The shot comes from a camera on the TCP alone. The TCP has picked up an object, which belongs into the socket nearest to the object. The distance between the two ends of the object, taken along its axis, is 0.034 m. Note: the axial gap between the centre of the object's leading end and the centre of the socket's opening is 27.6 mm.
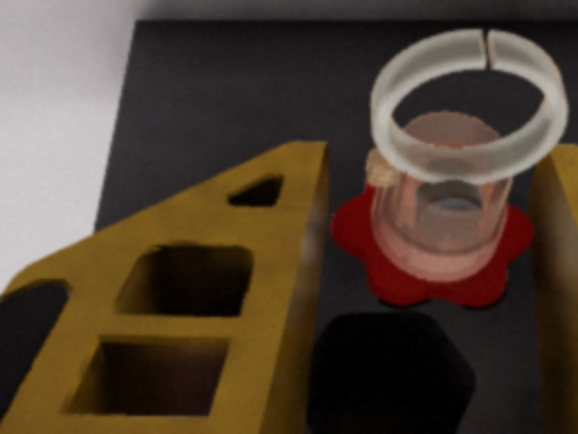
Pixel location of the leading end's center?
(430, 239)
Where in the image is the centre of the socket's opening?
(384, 384)
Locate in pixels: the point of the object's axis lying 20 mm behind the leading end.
(462, 133)
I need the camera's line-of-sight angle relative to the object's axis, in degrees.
35
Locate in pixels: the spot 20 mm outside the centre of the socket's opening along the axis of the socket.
(393, 317)
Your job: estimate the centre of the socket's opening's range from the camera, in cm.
14.6 cm
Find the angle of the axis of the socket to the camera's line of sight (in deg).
22
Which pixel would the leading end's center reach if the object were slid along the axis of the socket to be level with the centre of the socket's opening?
(412, 339)
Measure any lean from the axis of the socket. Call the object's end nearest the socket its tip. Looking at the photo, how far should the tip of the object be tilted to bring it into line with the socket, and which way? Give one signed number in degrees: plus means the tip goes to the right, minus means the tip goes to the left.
4°
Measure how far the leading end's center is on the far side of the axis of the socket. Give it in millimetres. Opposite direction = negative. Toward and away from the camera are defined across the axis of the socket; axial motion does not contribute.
7
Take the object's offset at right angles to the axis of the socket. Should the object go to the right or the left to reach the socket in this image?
The left
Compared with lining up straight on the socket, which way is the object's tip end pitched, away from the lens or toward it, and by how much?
Toward the lens, 5°
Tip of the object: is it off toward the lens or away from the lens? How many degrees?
Toward the lens, 5°
